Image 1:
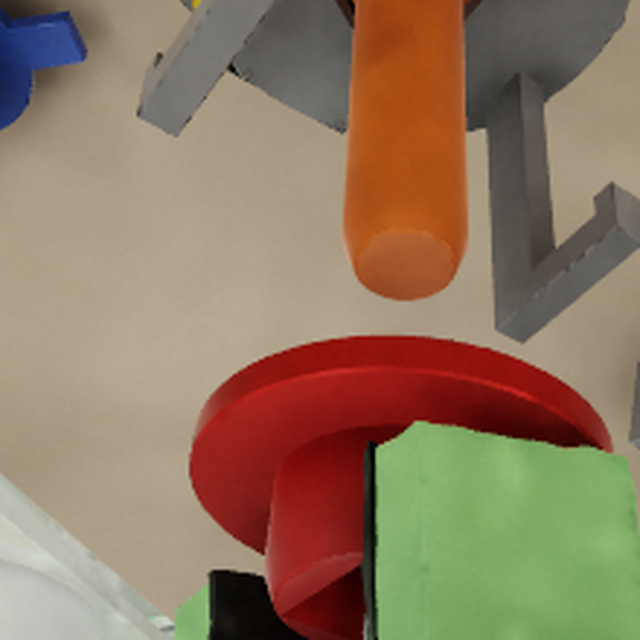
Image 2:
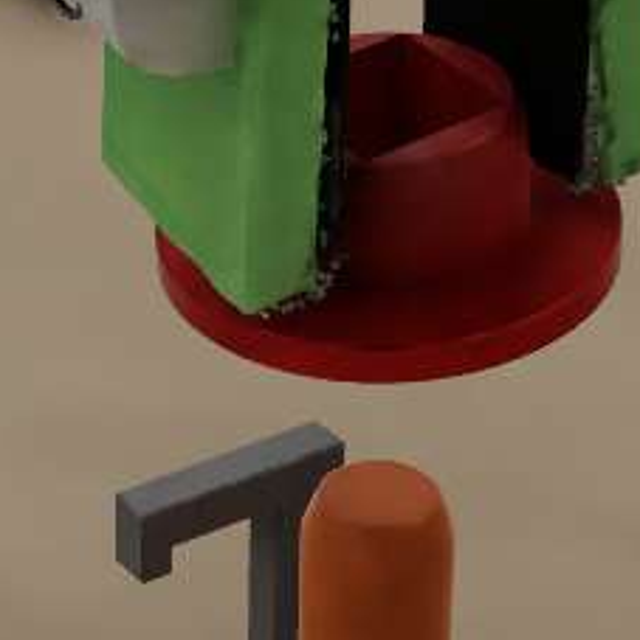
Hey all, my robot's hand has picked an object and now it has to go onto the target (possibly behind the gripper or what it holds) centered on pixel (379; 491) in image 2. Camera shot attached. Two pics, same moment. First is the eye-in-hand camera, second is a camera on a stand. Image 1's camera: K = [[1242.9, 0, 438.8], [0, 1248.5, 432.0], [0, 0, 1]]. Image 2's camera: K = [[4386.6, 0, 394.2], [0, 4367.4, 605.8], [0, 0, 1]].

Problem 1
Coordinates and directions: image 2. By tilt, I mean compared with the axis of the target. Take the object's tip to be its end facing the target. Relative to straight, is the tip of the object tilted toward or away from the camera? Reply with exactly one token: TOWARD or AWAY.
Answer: AWAY

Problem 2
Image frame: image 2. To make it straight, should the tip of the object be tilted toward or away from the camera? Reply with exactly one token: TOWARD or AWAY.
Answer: TOWARD

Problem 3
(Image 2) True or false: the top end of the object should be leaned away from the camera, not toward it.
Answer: True

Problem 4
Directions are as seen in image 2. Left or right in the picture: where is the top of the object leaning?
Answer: Left

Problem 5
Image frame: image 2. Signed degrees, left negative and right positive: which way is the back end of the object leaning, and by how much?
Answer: -3°

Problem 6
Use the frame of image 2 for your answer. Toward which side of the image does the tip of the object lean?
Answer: Right
